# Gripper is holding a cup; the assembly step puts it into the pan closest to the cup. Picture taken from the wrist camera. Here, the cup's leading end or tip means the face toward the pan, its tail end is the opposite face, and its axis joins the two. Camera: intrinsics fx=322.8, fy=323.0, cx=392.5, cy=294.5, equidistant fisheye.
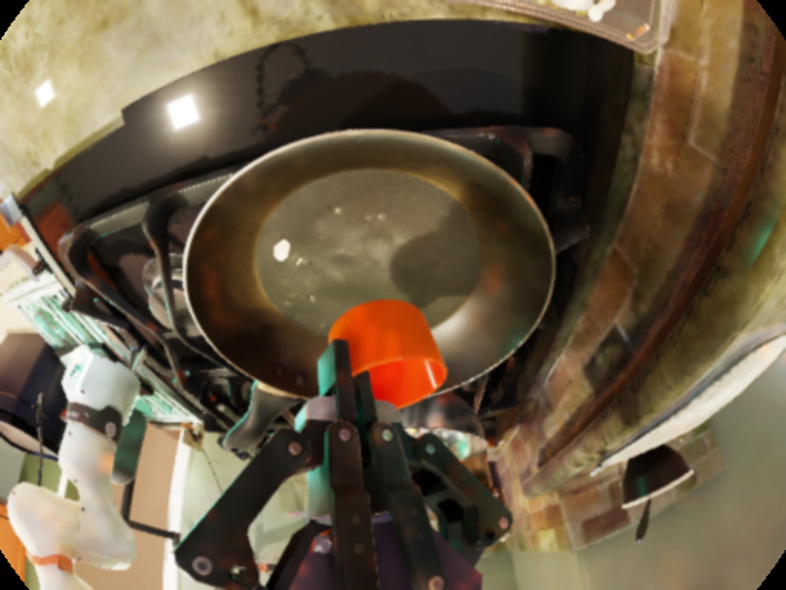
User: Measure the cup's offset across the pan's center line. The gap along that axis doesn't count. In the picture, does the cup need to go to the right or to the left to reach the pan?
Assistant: It needs to go to the left.
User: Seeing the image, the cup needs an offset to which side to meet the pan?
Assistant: The left
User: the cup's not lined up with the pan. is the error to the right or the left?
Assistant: to the right
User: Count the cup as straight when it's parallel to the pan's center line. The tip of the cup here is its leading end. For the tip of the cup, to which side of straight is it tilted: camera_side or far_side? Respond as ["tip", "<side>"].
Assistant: ["tip", "camera_side"]
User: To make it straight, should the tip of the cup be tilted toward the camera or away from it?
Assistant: The tip should be tilted 2° away from the camera.
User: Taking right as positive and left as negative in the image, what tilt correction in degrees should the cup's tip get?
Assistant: 9°
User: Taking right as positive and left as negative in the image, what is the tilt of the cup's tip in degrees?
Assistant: -9°
